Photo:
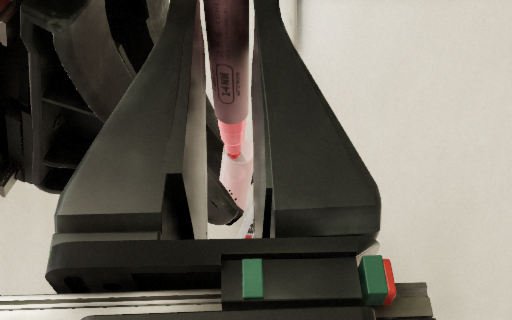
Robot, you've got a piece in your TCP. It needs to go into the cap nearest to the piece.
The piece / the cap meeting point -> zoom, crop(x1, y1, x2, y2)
crop(180, 120, 300, 240)
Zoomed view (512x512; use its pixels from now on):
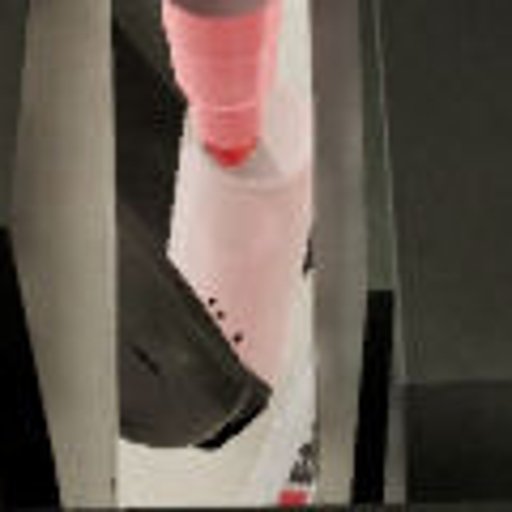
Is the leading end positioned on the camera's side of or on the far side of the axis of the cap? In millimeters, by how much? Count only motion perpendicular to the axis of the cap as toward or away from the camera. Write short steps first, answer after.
Leading end at (229, 164), cap at (254, 130)
Gap along the axis ≈ 4.9 mm
Pushed straight in, it lands at (225, 196)
Its miss has a component of 69.0 px towards the camera
Scale that way ≈ 9.22 px/mm
Offset = 69.0 / 9.22 = 7.5 mm
=> camera's side, 7.5 mm
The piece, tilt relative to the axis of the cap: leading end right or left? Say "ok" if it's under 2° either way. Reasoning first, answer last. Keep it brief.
Leading end at (229, 164)
20 mm back along its center line: (221, 18)
If it were straight, that would be at (249, 19)
The difference has a component of 27.3 px left
At about 12.66 px/mm, that's 27.3 / 12.66 = 2.2 mm
Its back end leans asin(2.2 / 20) = 6° that way, so its leading end points right
=> right
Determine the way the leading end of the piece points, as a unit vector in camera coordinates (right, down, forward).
[0.00, 0.58, 0.82]
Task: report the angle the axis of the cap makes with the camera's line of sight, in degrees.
36°
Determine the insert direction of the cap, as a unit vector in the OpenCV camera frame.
[-0.11, 0.57, 0.82]
